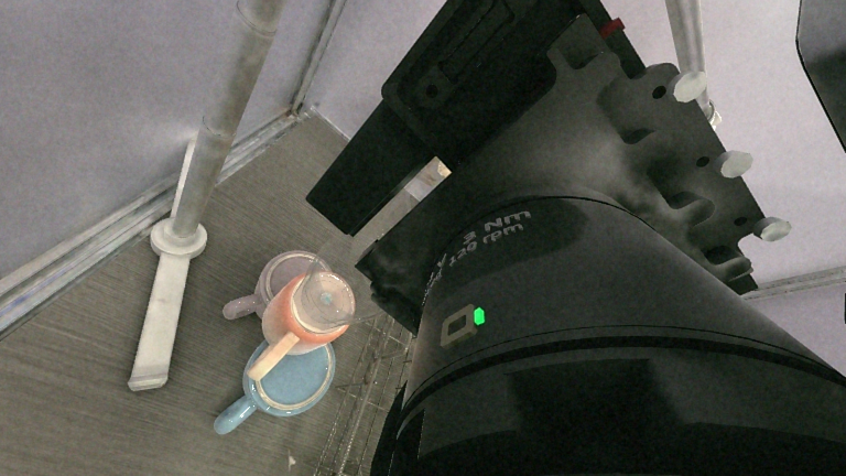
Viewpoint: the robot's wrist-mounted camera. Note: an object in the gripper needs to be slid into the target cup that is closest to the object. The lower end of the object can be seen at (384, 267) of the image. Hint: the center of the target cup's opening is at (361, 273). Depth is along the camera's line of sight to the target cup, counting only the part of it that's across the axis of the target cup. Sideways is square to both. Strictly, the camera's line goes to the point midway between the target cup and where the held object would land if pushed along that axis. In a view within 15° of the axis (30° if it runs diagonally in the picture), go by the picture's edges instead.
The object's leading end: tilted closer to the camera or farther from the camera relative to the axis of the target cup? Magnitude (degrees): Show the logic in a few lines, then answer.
If it were straight, the object would be seen about 38° from end-on
It's seen about 37° from end-on
Its tail end leans 38 - 37 = 1° closer to the camera, so its leading end points farther from the camera
Answer: Farther, 1°
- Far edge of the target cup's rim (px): (388, 255)
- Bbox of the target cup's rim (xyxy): [319, 235, 396, 315]
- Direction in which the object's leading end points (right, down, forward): [-0.62, 0.39, 0.68]
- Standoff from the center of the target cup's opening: 32.1 mm
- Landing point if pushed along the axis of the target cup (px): (365, 280)
